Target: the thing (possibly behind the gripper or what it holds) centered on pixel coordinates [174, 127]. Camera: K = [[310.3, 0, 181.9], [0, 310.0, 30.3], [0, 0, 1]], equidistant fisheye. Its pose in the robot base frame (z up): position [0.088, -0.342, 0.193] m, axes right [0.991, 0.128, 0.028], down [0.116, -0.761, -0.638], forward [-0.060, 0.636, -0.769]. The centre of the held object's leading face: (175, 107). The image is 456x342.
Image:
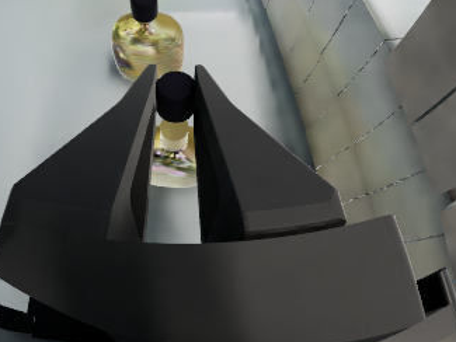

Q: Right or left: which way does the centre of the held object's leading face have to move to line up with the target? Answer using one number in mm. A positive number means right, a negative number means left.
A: -0.3

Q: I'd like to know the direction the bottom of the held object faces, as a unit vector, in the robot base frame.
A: [0.02, -0.18, -0.98]

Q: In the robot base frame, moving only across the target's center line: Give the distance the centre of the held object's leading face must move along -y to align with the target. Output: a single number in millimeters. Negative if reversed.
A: +6.2

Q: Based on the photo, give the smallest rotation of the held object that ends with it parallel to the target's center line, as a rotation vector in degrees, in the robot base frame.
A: [11, 1, 0]

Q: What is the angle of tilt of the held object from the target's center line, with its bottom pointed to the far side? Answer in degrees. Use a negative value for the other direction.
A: -11

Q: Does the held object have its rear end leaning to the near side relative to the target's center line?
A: no

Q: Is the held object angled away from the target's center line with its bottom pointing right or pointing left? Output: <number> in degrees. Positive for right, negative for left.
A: 0

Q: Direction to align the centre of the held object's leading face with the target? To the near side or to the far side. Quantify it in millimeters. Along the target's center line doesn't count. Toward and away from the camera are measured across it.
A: near side, 6.2 mm

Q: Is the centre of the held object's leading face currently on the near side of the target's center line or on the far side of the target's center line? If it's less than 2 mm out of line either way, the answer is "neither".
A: far side

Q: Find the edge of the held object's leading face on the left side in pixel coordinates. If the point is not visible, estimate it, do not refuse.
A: (155, 107)

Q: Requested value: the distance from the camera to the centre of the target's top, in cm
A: 12.4 cm

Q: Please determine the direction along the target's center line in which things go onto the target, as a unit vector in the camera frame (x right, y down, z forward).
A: [-0.03, 0.64, 0.77]

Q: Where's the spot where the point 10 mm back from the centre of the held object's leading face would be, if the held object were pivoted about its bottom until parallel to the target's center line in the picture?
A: (175, 95)

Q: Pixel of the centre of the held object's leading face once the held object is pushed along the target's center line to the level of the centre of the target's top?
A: (175, 113)
